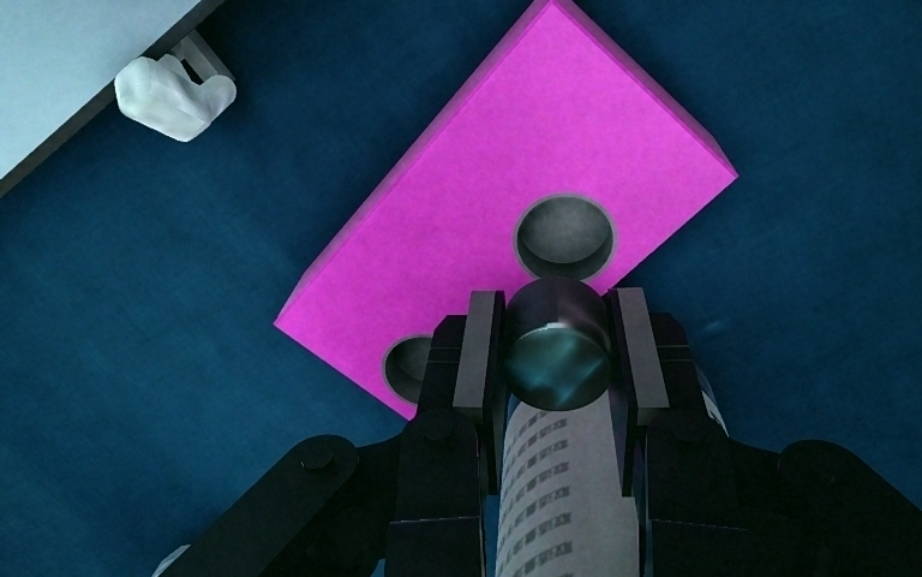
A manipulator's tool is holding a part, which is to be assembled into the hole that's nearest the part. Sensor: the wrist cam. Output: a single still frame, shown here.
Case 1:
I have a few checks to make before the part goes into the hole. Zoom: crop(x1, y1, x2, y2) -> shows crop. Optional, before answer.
crop(420, 130, 680, 390)
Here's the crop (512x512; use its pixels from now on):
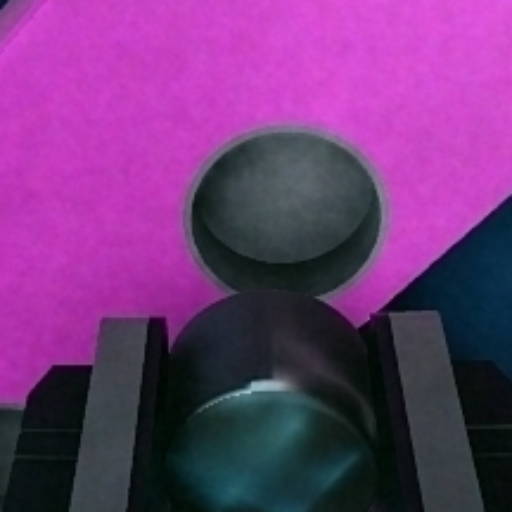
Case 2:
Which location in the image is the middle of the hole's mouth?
(285, 219)
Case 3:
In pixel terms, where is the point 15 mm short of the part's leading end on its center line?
(270, 459)
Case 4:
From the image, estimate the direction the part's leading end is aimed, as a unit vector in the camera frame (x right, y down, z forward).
[0.09, -0.55, 0.83]
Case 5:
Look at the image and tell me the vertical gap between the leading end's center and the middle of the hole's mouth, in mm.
24.0 mm
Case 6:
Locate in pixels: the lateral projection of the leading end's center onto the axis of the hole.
(290, 315)
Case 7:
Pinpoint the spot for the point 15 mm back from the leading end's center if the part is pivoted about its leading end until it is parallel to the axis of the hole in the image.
(270, 450)
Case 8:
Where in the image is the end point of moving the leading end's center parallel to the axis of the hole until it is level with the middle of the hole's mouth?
(265, 272)
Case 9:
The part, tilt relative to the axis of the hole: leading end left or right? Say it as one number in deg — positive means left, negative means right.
0.0
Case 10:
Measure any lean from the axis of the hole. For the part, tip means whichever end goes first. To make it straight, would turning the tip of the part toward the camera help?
No
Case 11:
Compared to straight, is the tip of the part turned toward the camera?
Yes
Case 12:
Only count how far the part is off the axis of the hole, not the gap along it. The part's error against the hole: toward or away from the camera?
Away
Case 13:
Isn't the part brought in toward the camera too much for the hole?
No
